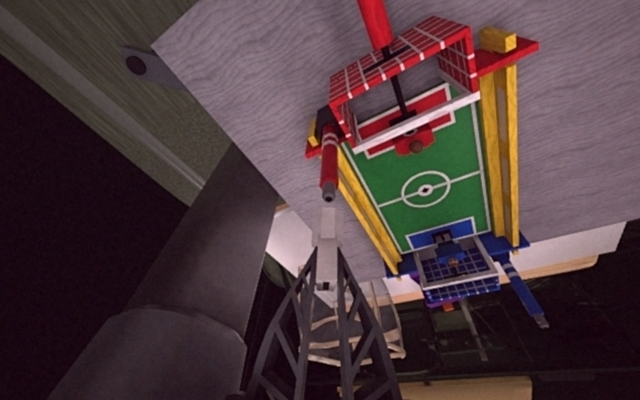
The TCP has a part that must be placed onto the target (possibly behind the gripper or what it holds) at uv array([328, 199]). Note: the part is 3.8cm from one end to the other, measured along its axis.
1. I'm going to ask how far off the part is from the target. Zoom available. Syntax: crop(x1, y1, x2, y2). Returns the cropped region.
crop(270, 160, 390, 280)
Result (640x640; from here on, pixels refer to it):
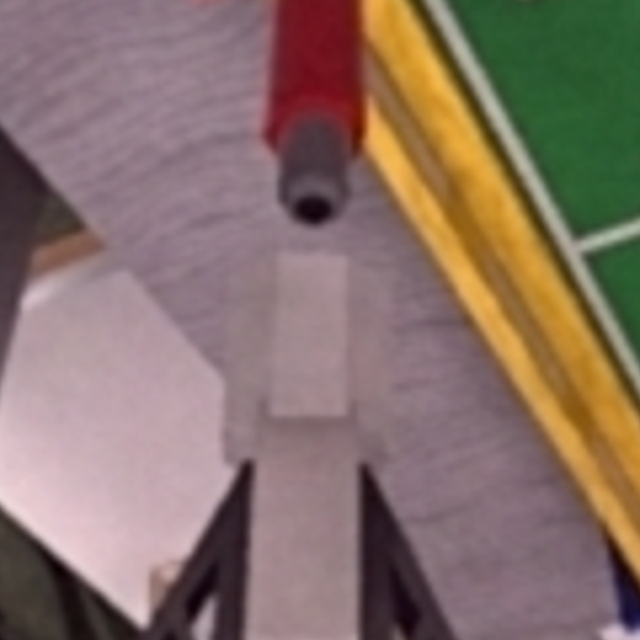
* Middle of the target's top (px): (314, 208)
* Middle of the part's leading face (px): (310, 291)
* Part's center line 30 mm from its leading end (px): (301, 580)
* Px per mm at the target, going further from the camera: 6.5
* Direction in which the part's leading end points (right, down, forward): [0.05, -0.83, 0.56]
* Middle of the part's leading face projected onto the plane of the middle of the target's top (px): (313, 185)
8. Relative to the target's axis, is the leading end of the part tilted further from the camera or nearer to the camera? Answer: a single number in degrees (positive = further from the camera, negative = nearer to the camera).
-13.8
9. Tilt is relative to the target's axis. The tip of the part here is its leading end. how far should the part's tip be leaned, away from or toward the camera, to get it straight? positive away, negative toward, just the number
+13.8°
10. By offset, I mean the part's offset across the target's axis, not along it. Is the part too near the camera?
Yes
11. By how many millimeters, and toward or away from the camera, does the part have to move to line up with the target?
3.5 mm away from the camera.
